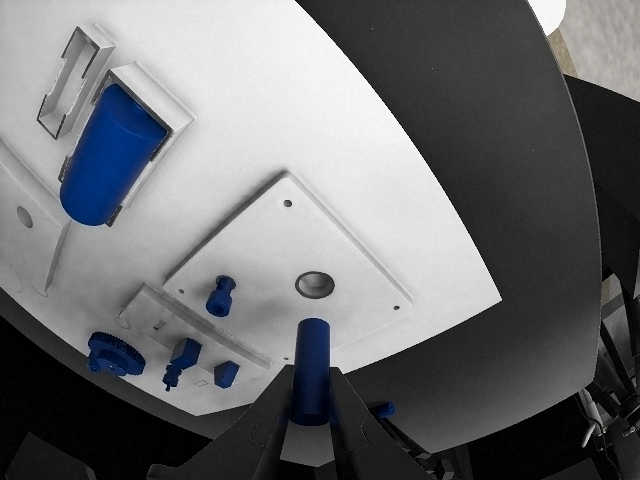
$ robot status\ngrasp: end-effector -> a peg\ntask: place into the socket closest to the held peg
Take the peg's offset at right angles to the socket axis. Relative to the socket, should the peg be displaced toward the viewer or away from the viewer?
Toward the viewer
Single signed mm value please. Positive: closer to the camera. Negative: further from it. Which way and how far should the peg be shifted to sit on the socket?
7.4
